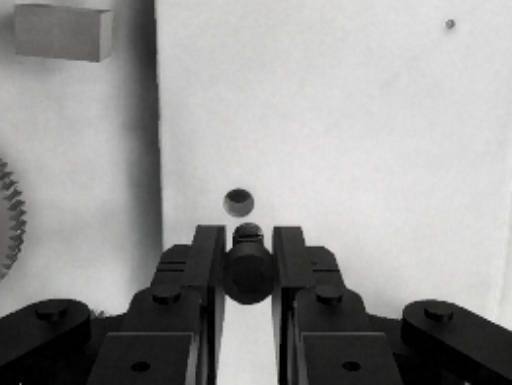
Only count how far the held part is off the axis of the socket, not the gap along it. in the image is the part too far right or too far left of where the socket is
too far right
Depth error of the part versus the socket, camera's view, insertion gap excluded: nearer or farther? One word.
farther
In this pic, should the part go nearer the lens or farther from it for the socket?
Nearer
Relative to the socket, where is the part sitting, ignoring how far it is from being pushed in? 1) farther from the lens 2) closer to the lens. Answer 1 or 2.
1
